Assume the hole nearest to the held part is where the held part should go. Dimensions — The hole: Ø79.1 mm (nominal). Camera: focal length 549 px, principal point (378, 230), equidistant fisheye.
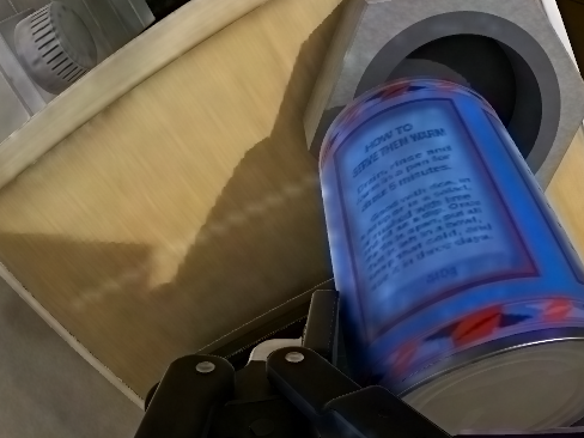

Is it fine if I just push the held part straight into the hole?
Not yet. Swing the held part's tail end 13 degrees up in the image, pivoting on its leading end. Shift the held part 27.9 mm right and 4.6 mm up in the image. Then push it straight in.
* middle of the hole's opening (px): (461, 121)
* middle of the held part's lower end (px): (412, 158)
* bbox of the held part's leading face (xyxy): [319, 75, 501, 226]
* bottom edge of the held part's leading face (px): (406, 226)
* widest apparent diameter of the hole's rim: 177 px
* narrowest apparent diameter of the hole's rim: 158 px
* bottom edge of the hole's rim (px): (455, 200)
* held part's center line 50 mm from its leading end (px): (444, 249)
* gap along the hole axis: 24.8 mm
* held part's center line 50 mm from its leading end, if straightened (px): (450, 222)
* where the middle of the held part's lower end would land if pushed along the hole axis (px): (399, 135)
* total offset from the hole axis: 28.3 mm
